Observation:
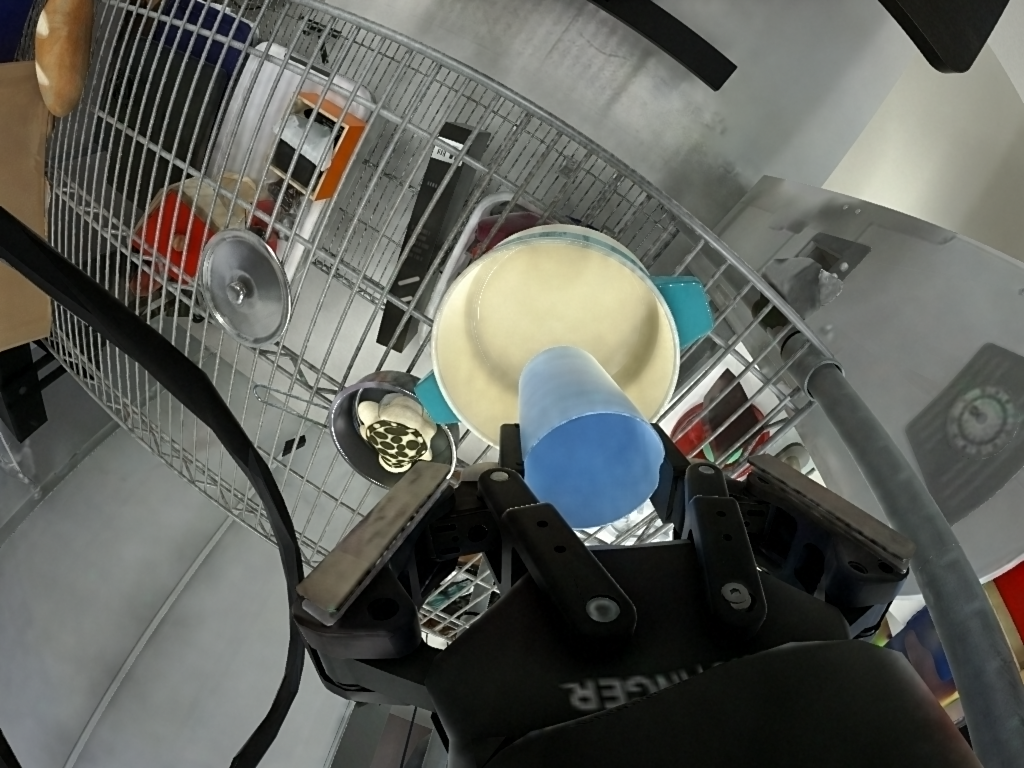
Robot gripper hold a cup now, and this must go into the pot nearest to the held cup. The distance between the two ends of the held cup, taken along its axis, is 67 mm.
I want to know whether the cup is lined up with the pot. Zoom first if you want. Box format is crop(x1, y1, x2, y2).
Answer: crop(340, 90, 780, 530)
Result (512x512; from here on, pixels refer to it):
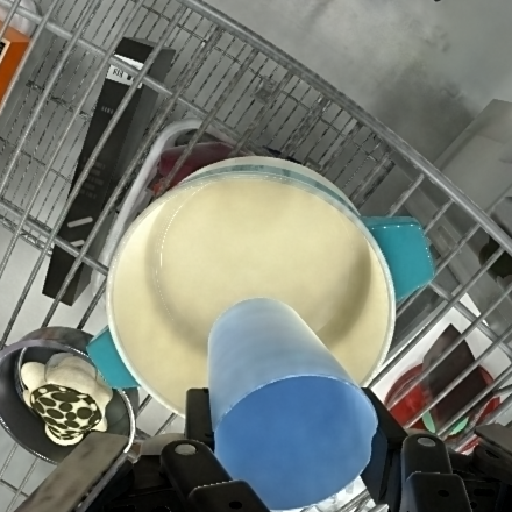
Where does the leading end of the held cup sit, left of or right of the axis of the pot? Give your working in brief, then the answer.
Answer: Leading end at [256, 341], pot at [247, 320]
Gap along the axis ≈ 18.4 mm
Pushed straight in, it lands at [260, 319]
Its miss has a component of 12.1 px right
Scale that way ≈ 2.4 px/mm
Offset = 12.1 / 2.4 = 5.0 mm
Final answer: Right
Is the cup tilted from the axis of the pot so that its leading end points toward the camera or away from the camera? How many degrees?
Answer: Away, 5°
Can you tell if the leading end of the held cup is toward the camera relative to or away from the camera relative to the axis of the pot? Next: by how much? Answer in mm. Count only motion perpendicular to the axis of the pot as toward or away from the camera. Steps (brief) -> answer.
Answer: Leading end at [256, 341], pot at [247, 320]
Gap along the axis ≈ 18.4 mm
Pushed straight in, it lands at [260, 319]
Its miss has a component of 3.6 px toward the camera
Scale that way ≈ 2.12 px/mm
Offset = 3.6 / 2.12 = 1.7 mm
Final answer: Toward, 1.7 mm
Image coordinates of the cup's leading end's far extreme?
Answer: [250, 383]
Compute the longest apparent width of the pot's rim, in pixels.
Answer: 281 px
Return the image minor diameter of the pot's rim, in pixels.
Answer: 250 px
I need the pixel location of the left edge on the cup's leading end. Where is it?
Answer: [207, 338]
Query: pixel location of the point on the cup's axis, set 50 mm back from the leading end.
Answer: [283, 416]
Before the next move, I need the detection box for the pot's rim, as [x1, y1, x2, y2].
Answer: [110, 179, 389, 431]
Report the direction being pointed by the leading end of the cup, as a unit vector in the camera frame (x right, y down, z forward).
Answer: [-0.07, -0.45, 0.89]
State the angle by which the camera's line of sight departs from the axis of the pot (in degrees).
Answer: 29°
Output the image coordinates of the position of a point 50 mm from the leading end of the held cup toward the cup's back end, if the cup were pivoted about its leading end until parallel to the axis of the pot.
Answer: [243, 424]
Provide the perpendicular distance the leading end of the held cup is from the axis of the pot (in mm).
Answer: 5.3 mm
